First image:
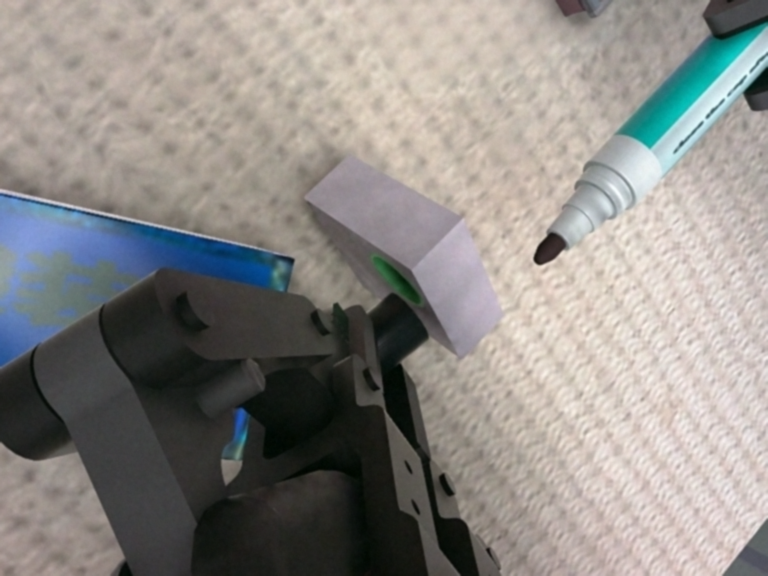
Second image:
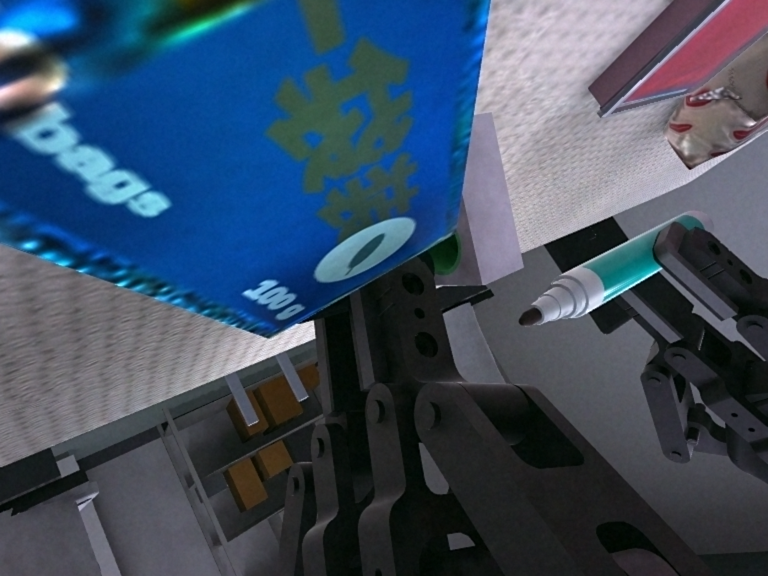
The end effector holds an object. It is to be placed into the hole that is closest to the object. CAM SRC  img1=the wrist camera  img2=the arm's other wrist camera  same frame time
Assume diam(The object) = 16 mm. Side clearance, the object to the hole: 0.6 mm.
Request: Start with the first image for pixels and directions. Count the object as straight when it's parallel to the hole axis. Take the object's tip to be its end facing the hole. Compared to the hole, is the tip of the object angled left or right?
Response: Right.

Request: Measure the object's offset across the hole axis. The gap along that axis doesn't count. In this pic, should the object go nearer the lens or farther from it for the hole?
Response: Nearer

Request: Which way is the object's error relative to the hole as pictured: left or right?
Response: Right
